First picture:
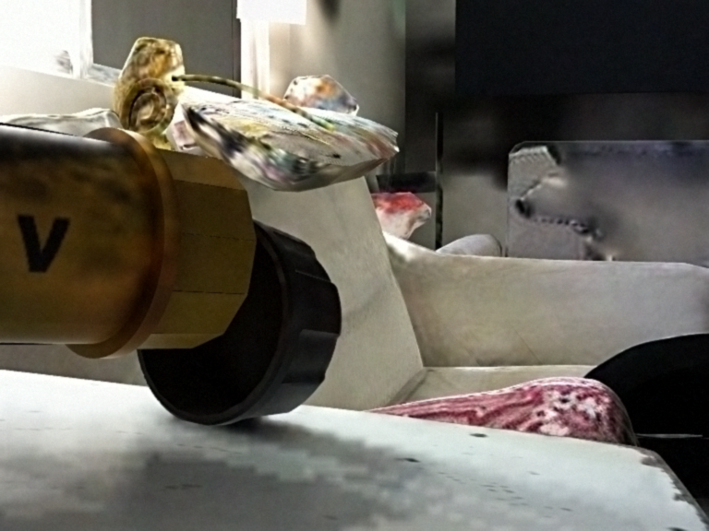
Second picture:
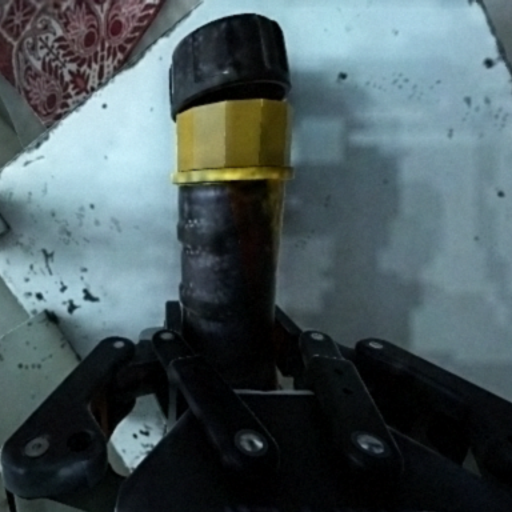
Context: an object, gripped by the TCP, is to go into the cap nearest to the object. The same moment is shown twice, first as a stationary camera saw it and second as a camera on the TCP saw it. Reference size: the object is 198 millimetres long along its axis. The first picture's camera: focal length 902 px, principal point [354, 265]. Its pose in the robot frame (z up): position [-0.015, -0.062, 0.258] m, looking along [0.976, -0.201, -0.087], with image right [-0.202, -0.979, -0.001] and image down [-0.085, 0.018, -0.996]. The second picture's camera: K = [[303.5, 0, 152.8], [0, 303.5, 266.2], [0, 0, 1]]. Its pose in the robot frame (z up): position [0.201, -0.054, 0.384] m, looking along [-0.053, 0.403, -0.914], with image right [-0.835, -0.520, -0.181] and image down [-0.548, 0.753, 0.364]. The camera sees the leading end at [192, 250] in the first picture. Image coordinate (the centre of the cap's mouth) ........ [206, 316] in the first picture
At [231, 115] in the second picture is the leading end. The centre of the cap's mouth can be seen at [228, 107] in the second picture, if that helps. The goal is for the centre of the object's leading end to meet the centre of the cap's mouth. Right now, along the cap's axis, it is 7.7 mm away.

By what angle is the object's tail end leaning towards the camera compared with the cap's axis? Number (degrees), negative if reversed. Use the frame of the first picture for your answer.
-7
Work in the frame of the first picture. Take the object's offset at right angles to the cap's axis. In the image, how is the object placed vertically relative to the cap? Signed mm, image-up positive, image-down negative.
+15.1 mm
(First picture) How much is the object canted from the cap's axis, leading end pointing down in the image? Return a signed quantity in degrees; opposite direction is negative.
-6
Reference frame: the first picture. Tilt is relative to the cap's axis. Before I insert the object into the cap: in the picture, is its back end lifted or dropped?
Dropped
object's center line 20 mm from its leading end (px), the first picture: [119, 244]
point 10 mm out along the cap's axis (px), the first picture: [176, 312]
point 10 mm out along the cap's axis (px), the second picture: [231, 131]
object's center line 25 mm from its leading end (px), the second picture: [230, 179]
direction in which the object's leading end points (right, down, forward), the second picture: [-0.04, -0.97, -0.25]
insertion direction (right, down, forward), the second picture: [-0.15, -0.98, -0.13]
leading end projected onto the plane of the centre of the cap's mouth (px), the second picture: [229, 95]
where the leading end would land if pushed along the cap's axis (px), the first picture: [214, 255]
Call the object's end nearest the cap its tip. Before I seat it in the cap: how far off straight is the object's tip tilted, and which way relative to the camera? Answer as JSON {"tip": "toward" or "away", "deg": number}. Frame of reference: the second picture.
{"tip": "toward", "deg": 5}
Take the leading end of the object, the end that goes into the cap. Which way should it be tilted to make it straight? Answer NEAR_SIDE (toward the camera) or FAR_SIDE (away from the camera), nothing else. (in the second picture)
FAR_SIDE
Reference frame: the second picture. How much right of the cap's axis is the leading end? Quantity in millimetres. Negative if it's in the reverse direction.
+0.9
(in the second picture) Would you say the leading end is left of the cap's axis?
no
